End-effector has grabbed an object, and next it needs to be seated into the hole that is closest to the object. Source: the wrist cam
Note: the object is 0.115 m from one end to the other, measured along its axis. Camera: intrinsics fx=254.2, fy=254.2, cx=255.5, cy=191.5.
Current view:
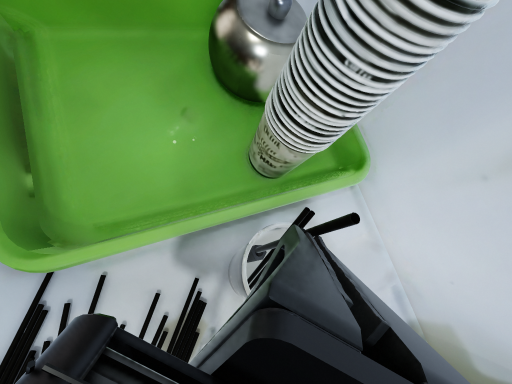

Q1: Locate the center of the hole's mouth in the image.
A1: (259, 252)
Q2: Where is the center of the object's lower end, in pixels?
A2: (257, 250)
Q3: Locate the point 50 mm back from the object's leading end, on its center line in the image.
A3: (283, 241)
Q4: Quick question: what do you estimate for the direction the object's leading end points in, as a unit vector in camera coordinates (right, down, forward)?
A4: [-0.29, 0.30, 0.91]
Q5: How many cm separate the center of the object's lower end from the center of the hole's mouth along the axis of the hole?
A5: Hard to tell from this far: roughly 1.80 to 4.20 cm. A closer look would settle it.
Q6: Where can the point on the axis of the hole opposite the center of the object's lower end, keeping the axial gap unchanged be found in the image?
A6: (268, 249)
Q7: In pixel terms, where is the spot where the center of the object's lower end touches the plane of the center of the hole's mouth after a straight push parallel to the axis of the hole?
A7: (249, 252)
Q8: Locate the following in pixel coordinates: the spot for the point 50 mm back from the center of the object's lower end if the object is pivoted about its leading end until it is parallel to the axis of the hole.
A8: (283, 241)
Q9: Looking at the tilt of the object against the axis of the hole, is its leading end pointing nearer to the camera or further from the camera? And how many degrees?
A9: 0°
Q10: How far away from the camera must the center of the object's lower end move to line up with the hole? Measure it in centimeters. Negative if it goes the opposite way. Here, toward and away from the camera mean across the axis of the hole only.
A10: 0.89
